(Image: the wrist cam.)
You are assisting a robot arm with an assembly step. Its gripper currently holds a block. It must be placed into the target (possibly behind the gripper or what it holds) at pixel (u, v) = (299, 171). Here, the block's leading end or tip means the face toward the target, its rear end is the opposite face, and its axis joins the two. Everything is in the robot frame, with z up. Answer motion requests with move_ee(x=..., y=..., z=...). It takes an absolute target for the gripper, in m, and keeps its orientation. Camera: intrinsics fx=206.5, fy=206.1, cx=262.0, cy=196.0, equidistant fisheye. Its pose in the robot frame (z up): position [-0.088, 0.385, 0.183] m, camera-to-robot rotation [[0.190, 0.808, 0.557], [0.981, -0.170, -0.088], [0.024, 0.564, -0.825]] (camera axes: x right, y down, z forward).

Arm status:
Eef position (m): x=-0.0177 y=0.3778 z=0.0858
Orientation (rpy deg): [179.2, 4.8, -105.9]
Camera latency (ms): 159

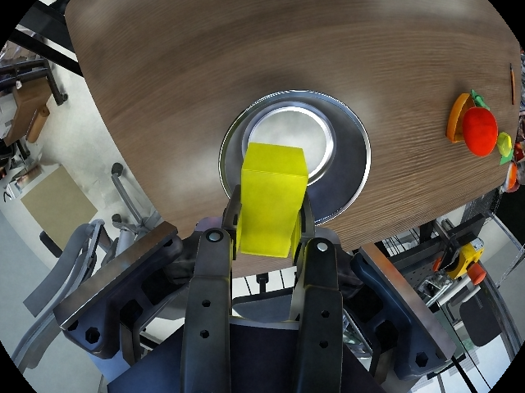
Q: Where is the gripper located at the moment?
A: x=-0.0177 y=0.3778 z=0.0858
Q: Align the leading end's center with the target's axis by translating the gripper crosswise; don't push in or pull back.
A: move_ee(x=-0.0119, y=0.3995, z=0.0858)
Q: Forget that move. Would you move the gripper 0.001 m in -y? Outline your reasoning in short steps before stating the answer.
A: Now at x=-0.0177 y=0.3778 z=0.0858
Move by x=0.0000 y=-0.0010 z=0.0000
x: -0.0177 + 0.0000 = -0.0177
y: 0.3778 - 0.0010 = 0.3768
z: 0.0858 + 0.0000 = 0.0858
Answer: move_ee(x=-0.0177, y=0.3768, z=0.0858)
